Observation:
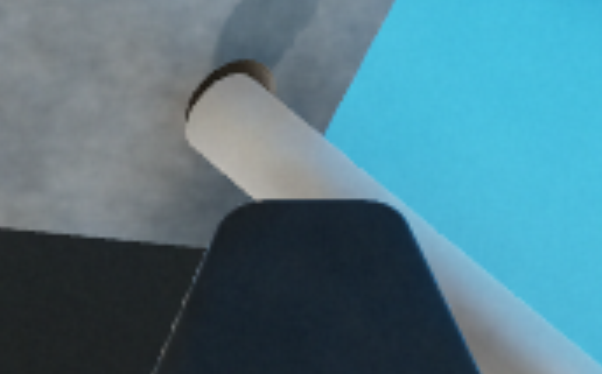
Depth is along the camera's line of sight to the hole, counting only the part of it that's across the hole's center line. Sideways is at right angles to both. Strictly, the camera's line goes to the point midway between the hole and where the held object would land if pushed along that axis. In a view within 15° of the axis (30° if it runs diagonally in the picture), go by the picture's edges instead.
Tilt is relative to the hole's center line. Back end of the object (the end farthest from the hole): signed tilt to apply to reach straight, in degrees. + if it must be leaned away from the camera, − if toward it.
-13°

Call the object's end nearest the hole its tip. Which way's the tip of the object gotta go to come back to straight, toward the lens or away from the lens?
Away

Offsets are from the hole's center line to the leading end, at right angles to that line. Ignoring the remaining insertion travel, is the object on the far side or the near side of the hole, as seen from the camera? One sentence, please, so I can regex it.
It is on the near side.

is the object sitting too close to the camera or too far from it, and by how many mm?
too close to the camera, 1.6 mm

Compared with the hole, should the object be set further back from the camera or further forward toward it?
Further back
